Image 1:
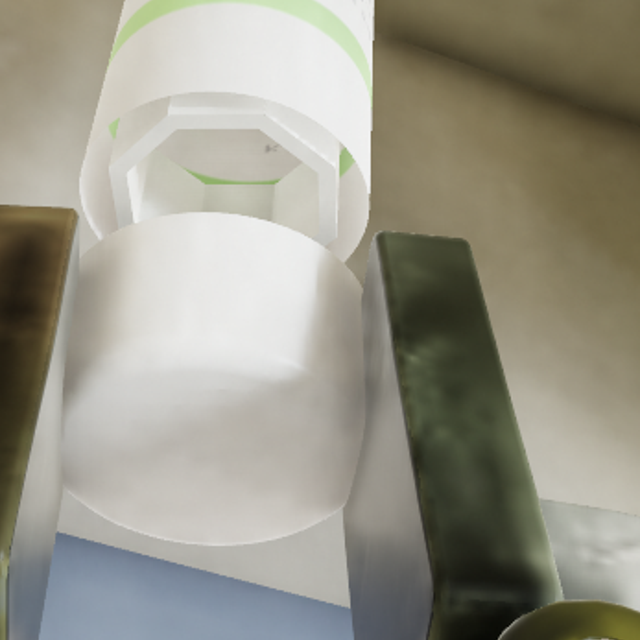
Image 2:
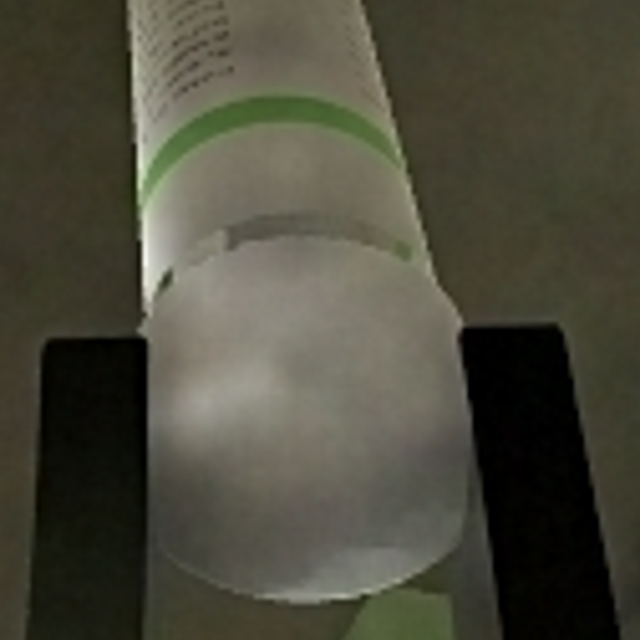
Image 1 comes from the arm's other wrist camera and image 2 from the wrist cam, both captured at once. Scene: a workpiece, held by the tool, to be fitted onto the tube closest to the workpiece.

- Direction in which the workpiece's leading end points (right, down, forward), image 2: [-0.07, -0.71, 0.70]
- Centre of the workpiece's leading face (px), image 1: (215, 321)
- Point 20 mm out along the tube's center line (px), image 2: (320, 511)
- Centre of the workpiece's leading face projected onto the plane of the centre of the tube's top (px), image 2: (289, 284)
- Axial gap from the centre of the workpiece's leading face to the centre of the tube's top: 9.2 mm
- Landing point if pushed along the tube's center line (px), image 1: (224, 242)
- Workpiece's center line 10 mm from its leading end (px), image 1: (208, 419)
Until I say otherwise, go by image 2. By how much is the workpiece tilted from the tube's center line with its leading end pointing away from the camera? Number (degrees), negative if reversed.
0
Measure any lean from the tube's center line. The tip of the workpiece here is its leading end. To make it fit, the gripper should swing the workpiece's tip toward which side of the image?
Left
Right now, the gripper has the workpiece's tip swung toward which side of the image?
Right
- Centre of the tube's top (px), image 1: (224, 203)
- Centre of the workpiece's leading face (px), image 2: (300, 363)
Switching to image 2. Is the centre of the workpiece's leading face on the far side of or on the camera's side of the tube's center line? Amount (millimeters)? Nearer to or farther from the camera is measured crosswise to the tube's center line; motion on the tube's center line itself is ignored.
Camera's side, 4.4 mm
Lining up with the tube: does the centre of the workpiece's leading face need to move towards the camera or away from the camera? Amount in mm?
Away, 4.4 mm
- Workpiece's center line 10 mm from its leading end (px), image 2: (310, 461)
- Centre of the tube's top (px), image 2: (295, 326)
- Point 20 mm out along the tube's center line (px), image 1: (202, 388)
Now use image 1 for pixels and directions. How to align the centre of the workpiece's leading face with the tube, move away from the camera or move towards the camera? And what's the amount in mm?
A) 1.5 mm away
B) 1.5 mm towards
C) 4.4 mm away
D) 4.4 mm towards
D
